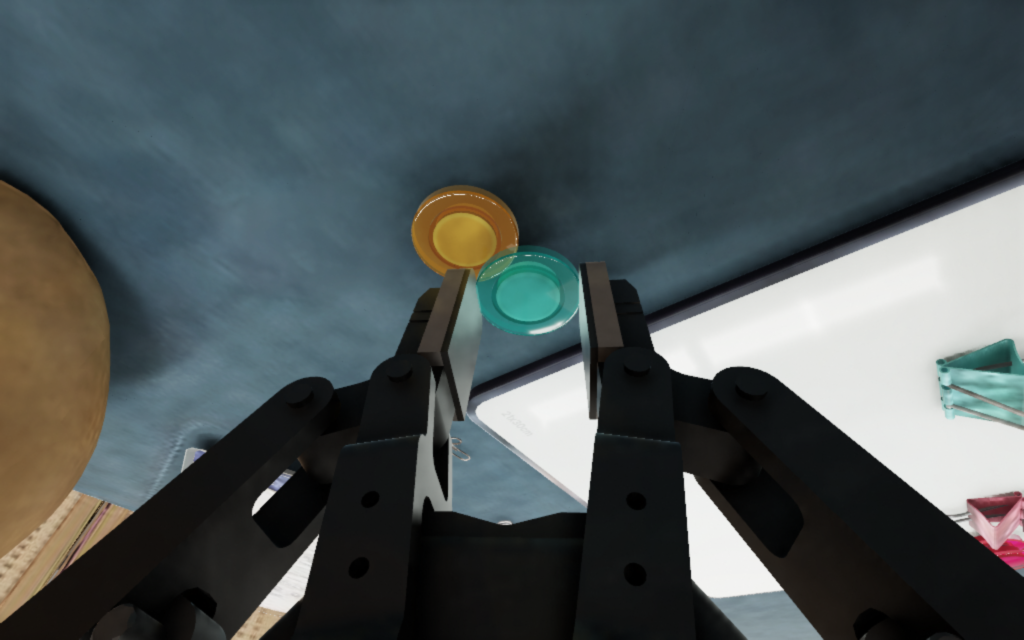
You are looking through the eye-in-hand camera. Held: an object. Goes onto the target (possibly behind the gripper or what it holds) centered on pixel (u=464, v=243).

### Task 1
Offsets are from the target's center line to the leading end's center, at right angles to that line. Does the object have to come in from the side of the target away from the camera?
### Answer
Yes
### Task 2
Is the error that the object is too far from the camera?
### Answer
Yes
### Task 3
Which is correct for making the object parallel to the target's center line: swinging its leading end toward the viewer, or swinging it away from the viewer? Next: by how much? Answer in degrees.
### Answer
toward, 1.1°
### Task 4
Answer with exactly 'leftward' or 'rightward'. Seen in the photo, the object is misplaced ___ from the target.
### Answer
rightward
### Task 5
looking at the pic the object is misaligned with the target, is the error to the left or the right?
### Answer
to the right
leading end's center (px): [528, 286]
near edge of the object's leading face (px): [536, 242]
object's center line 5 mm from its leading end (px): [528, 297]
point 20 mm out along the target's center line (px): [454, 289]
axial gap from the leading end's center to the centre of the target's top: 4.0 mm
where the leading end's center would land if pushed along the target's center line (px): [528, 277]
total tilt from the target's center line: 1.1°
